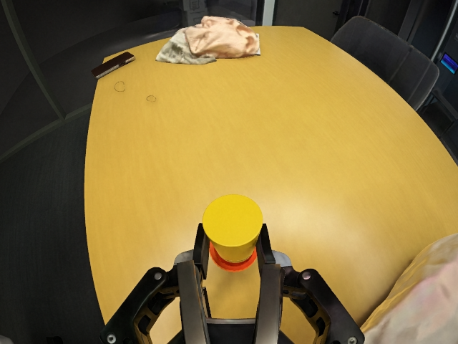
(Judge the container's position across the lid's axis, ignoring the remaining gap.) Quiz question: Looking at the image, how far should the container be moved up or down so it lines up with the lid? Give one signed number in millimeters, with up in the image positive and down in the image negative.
+1.5 mm

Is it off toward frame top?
No

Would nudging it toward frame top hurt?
No

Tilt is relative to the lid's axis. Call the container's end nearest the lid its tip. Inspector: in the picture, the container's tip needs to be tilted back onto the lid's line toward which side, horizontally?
Left

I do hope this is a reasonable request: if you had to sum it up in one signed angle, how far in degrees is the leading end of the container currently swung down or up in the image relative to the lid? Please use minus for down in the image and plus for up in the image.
-11°
